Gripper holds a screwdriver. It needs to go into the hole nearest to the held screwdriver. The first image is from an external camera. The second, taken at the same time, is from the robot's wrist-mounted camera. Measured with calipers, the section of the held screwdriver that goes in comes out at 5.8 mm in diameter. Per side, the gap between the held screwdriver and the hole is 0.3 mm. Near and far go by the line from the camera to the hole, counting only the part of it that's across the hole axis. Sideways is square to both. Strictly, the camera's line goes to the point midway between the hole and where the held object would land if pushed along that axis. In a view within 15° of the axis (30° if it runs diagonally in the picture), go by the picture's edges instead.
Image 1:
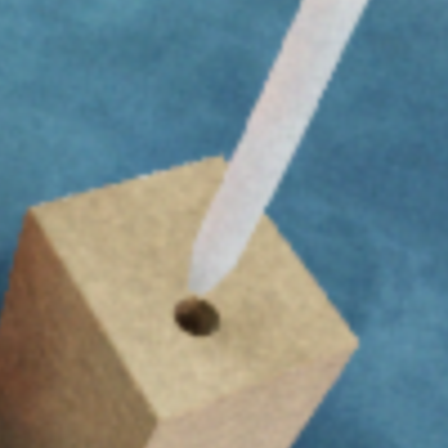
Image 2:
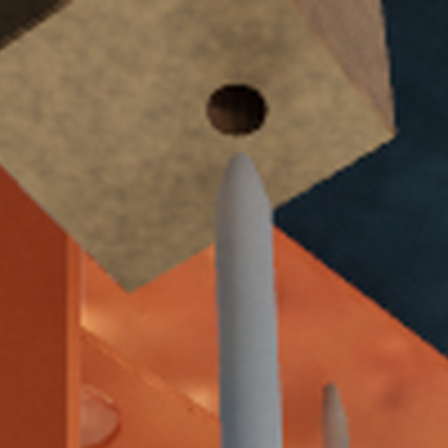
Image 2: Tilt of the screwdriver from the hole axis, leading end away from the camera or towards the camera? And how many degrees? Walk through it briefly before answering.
Leading end at [240, 163]
30 mm back along its center line: [248, 370]
If it were straight, that would be at [253, 378]
The difference has a component of 7.7 px towards the camera
At about 7.89 px/mm, that's 7.7 / 7.89 = 1.0 mm
Its tail end leans asin(1.0 / 30) = 2° that way, so its leading end points away from the camera
Final answer: 2 deg away
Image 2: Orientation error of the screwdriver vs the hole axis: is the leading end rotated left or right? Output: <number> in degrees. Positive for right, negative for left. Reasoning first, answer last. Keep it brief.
Leading end at [240, 163]
30 mm back along its center line: [248, 370]
If it were straight, that would be at [253, 378]
The difference has a component of 4.7 px left
At about 10.45 px/mm, that's 4.7 / 10.45 = 0.4 mm
Its tail end leans asin(0.4 / 30) = 1° that way, so its leading end points right
Final answer: 1
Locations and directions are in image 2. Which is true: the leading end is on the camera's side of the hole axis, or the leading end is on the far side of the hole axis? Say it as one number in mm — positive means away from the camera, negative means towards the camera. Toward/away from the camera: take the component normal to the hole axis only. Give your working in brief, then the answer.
Image 2: leading end at [240, 163], hole at [236, 110]
Image 1: leading end at [198, 286], hole at [196, 317]
Let g be the gap along the axis, d the offset away from image 2's camera, and s the offset to the right in image 2
s ≈ 0.1 mm
In image 2 it looks 5.0 mm out along the axis: 0.62 g + 0.79 d = 5.0
In image 1 it looks 3.5 mm out along the axis: 0.64 g - 0.25 d - 0.72 s = 3.5
Solving: g = 6.2 mm, d = 1.5 mm
Final answer: 1.5
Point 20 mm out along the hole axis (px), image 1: [243, 215]
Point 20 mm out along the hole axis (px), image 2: [245, 247]
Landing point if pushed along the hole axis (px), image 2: [238, 123]
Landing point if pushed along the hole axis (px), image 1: [185, 315]
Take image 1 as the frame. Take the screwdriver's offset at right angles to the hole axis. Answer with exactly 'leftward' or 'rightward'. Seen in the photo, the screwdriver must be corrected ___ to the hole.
rightward
